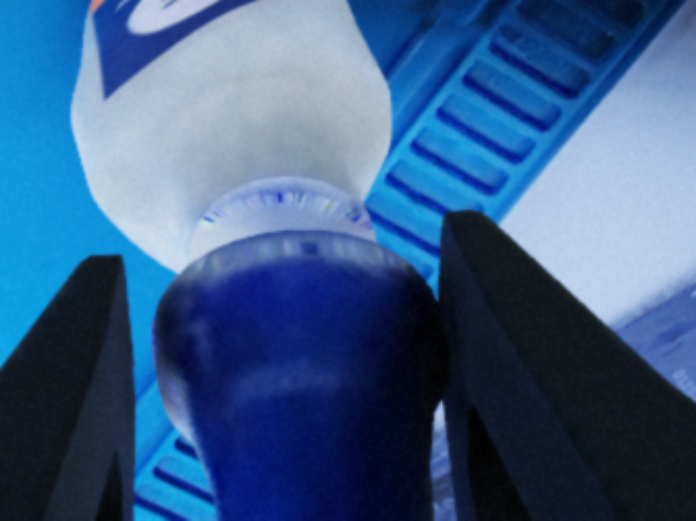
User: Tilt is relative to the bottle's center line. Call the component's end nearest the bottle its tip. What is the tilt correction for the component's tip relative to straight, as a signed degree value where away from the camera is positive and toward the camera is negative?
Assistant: +11°
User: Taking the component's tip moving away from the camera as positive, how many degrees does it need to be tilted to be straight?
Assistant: 11°
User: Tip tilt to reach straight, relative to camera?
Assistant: 11° away from the camera.
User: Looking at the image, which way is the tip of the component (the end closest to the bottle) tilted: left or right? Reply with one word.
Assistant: right
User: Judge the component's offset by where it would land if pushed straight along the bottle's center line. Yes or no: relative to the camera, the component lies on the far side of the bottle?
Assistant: No
